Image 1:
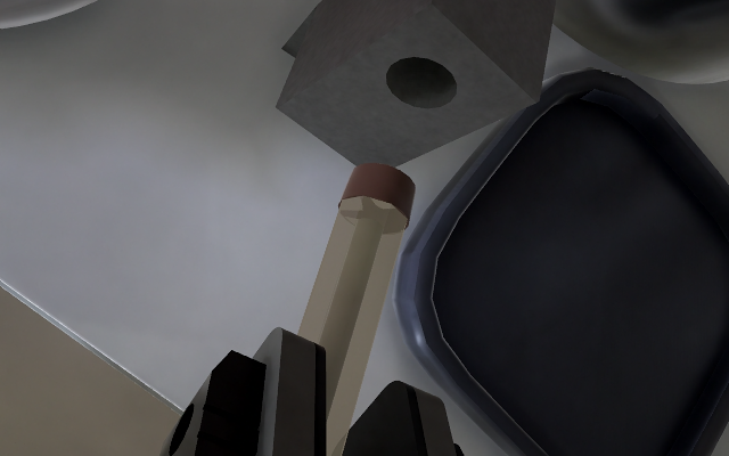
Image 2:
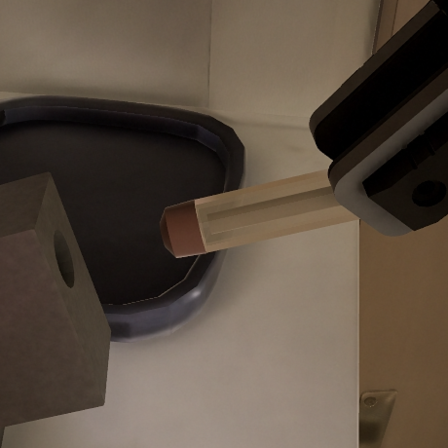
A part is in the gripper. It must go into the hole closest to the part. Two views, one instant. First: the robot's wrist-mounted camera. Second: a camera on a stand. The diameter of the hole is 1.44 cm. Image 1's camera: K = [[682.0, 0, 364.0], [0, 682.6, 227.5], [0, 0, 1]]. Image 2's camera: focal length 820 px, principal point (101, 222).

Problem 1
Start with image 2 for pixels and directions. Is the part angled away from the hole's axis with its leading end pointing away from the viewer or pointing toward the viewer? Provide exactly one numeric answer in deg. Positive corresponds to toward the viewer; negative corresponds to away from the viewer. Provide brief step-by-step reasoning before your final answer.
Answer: If it were straight, the part would be seen about 83° from end-on
It's seen about 84° from end-on
Its rear end leans 84 - 83 = 1° away from the viewer, so its leading end points toward the viewer
=> 1
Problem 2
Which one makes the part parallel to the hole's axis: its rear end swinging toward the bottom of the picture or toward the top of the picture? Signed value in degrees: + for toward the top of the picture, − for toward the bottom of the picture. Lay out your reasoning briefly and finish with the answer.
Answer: Leading end at (162, 234)
30 mm back along its center line: (292, 205)
If it were straight, that would be at (291, 202)
The difference has a component of 3.5 px toward the bottom of the picture
At about 4.45 px/mm, that's 3.5 / 4.45 = 0.8 mm
Its rear end leans asin(0.8 / 30) = 2° that way, so its leading end points toward the top of the picture
=> 2
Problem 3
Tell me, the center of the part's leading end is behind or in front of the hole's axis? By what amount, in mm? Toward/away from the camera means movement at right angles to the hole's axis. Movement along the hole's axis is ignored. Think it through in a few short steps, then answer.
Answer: Image 2: leading end at (162, 234), hole at (64, 258)
Image 1: leading end at (386, 173), hole at (421, 83)
Let g be the gap along the axis, d the offset away from image 2's camera, and s the offset downward in image 2
s ≈ 0.2 mm
In image 2 it looks 23.4 mm out along the axis: 0.97 g + 0.25 d = 23.4
In image 1 it looks -1.7 mm across the axis (right is positive): 0.47 d - 0.88 s = -1.7
Solving: g = 25.0 mm, d = -3.2 mm
=> in front, 3.2 mm
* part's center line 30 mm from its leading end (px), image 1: (339, 326)
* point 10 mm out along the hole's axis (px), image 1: (410, 121)
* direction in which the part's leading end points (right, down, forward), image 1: [0.26, -0.85, 0.46]
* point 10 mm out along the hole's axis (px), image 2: (103, 248)
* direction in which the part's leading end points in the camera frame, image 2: [-0.96, 0.22, 0.17]
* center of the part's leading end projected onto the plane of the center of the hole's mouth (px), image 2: (61, 260)
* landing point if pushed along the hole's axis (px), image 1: (415, 72)
